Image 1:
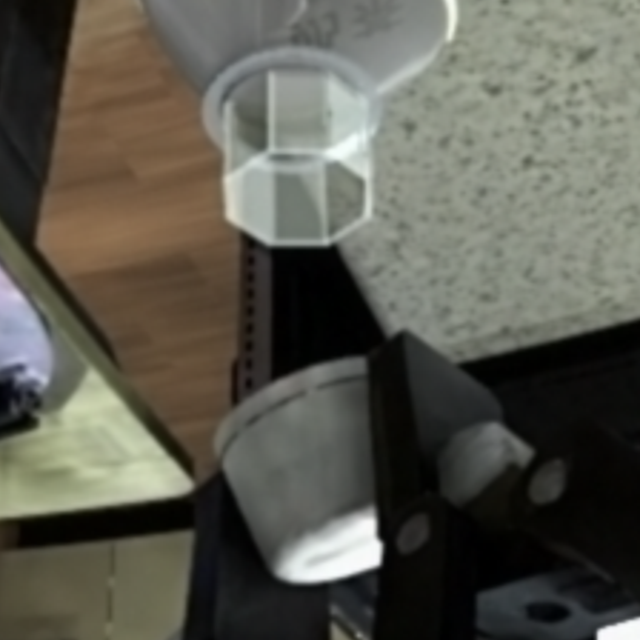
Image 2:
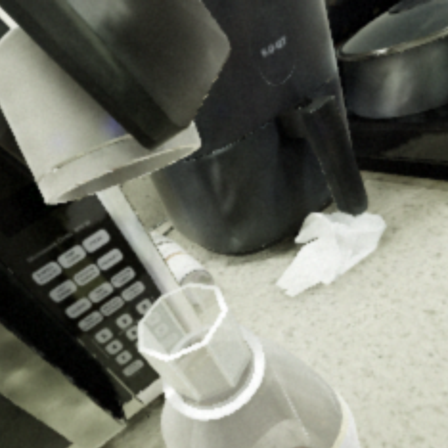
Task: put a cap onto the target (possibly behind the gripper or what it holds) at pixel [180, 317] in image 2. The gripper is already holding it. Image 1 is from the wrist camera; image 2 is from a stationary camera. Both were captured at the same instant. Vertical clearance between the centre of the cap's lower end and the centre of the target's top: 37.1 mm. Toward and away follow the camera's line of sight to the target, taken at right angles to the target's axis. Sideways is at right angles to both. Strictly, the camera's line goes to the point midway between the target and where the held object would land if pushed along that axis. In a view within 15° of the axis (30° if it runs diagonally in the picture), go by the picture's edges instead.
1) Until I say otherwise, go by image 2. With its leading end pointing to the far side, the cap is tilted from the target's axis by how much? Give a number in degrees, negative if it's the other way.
-19
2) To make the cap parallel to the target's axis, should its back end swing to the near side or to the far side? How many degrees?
19° to the near side
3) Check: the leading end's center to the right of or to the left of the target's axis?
Right
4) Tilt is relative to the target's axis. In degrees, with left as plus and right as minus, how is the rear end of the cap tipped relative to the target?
-7°
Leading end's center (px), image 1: (310, 411)
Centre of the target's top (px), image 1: (298, 199)
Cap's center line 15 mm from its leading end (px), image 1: (349, 494)
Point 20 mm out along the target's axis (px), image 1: (300, 296)
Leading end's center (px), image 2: (127, 177)
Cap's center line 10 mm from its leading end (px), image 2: (104, 125)
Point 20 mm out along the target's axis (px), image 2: (142, 260)
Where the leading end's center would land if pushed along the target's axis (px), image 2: (201, 304)
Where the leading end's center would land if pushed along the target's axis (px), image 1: (305, 224)
